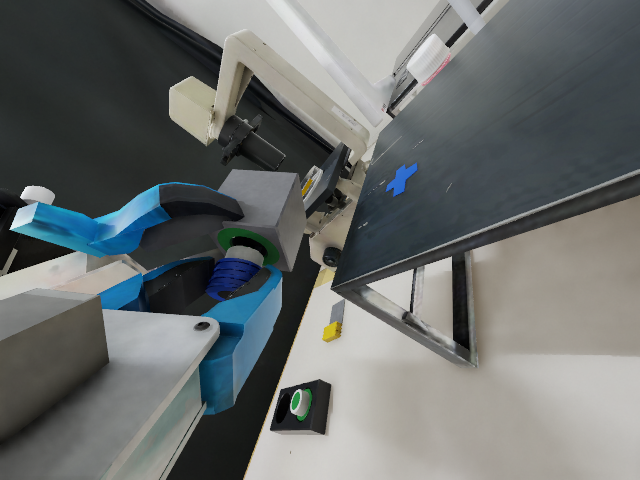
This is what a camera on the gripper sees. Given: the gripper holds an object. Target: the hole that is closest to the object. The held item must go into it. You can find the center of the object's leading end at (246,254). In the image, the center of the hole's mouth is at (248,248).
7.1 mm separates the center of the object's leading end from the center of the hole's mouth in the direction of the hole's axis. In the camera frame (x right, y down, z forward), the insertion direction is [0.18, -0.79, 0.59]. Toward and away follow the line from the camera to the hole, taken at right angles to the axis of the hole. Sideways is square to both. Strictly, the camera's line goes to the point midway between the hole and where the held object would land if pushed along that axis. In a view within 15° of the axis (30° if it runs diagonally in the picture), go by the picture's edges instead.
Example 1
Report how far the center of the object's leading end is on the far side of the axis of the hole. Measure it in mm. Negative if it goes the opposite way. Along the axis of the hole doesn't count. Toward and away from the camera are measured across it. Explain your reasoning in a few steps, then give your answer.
Leading end at (246,254), hole at (248,248)
Gap along the axis ≈ 7.1 mm
Pushed straight in, it lands at (248,248)
Its miss has a component of 0.1 px toward the camera
Scale that way ≈ 0.53 px/mm
Offset = 0.1 / 0.53 = 0.2 mm
Final answer: -0.2
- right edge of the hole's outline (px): (266,255)
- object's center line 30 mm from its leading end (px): (236,286)
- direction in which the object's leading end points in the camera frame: [0.08, -0.82, 0.57]
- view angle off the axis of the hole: 61°
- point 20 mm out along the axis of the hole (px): (240,267)
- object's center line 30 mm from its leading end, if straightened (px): (232,285)
